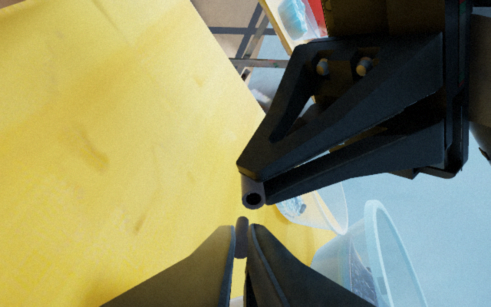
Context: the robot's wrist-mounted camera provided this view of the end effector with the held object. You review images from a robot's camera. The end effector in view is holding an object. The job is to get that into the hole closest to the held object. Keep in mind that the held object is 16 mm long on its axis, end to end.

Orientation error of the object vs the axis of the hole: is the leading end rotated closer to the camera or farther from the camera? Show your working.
Leading end at (242, 221)
10 mm back along its center line: (241, 238)
If it were straight, that would be at (243, 242)
The difference has a component of 3.3 px closer to the camera
At about 2.23 px/mm, that's 3.3 / 2.23 = 1.5 mm
Its tail end leans asin(1.5 / 10) = 9° that way, so its leading end points farther from the camera
Answer: farther
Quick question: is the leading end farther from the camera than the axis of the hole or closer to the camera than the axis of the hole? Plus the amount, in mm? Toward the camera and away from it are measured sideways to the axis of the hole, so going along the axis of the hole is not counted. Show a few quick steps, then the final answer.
Leading end at (242, 221), hole at (253, 200)
Gap along the axis ≈ 1.4 mm
Pushed straight in, it lands at (242, 219)
Its miss has a component of 18.2 px farther from the camera
Scale that way ≈ 2.2 px/mm
Offset = 18.2 / 2.2 = 8.3 mm
Answer: 8.3 mm farther
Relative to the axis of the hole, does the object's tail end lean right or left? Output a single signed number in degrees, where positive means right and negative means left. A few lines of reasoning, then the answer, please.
Leading end at (242, 221)
10 mm back along its center line: (241, 238)
If it were straight, that would be at (243, 242)
The difference has a component of 1.9 px left
At about 3.03 px/mm, that's 1.9 / 3.03 = 0.6 mm
Its tail end leans asin(0.6 / 10) = 3° that way, so its leading end points right
Answer: -3
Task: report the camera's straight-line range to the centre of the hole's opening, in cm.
10.6 cm
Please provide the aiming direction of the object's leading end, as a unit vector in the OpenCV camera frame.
[0.05, -0.35, 0.94]
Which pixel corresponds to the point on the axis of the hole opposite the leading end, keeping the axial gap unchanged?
(253, 202)
